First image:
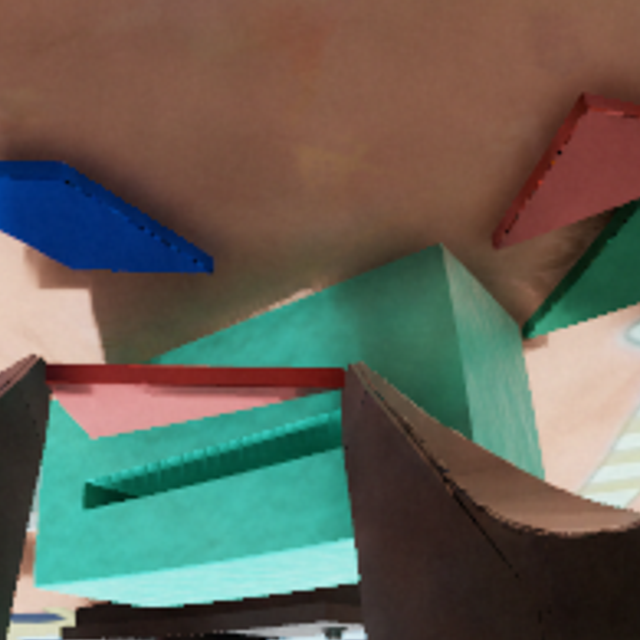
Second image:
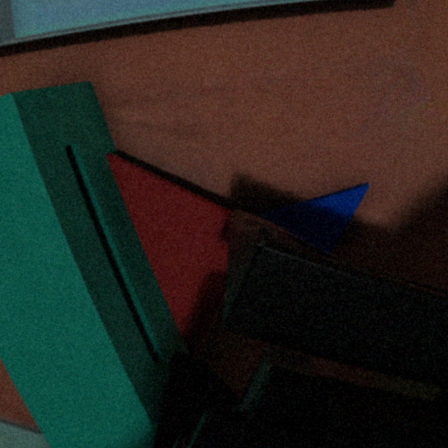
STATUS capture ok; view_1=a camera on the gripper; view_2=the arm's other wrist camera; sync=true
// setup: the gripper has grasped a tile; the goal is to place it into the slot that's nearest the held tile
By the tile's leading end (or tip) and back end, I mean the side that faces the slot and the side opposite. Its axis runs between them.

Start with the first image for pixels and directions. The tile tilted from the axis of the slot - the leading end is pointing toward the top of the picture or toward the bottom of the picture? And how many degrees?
Up, 7°
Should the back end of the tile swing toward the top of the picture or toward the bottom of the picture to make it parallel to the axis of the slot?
Up
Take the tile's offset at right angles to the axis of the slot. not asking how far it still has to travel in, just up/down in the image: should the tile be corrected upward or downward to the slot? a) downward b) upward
a
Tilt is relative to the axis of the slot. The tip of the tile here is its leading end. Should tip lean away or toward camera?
away
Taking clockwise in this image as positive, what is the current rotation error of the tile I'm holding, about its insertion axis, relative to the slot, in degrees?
+7°
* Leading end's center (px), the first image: [198, 409]
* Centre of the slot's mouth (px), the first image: [204, 465]
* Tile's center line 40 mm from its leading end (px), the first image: [54, 375]
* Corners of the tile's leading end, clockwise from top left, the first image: [94, 423], [344, 368], [345, 389], [93, 438]
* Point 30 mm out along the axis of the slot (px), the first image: [111, 432]
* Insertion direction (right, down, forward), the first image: [0.65, 0.36, 0.67]
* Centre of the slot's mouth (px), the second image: [115, 262]
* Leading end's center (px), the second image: [150, 259]
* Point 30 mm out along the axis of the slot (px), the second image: [192, 242]
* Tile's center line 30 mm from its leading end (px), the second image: [220, 235]
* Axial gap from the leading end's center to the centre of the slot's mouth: 8.0 mm
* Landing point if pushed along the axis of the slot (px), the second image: [131, 264]
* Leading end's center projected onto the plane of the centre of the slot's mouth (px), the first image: [220, 419]
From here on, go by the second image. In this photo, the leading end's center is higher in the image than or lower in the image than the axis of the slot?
Lower
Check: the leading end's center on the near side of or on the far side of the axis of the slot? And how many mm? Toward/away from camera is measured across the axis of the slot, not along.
Far side, 11.7 mm
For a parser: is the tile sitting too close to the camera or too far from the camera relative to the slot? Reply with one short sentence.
It is too far from the camera.
